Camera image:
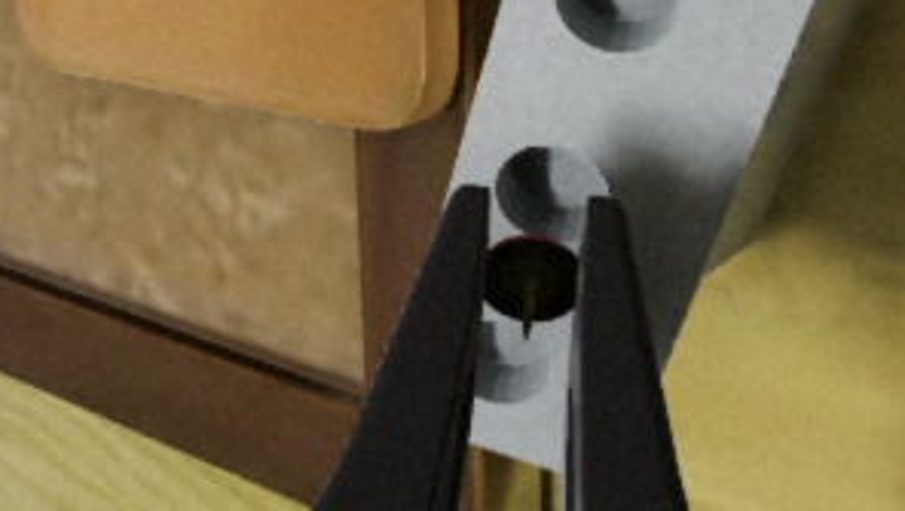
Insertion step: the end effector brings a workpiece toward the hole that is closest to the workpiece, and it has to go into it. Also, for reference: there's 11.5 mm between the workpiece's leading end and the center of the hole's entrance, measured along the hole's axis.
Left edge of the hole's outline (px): (495, 178)
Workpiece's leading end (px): (532, 264)
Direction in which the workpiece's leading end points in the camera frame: [0.08, -0.49, 0.87]
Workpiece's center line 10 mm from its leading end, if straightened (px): (514, 331)
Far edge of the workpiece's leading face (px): (522, 301)
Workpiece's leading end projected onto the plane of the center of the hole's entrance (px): (551, 197)
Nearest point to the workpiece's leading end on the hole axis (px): (533, 262)
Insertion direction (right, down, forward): [0.20, -0.45, 0.87]

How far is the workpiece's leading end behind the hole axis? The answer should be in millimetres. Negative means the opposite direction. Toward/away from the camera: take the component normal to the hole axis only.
0.3

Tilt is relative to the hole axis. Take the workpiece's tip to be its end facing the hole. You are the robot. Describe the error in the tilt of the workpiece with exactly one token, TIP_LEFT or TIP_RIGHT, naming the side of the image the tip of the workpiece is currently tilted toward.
TIP_LEFT

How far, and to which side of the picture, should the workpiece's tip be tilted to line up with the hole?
7° to the right
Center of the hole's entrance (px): (552, 194)
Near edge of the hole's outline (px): (565, 148)
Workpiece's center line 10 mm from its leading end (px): (526, 334)
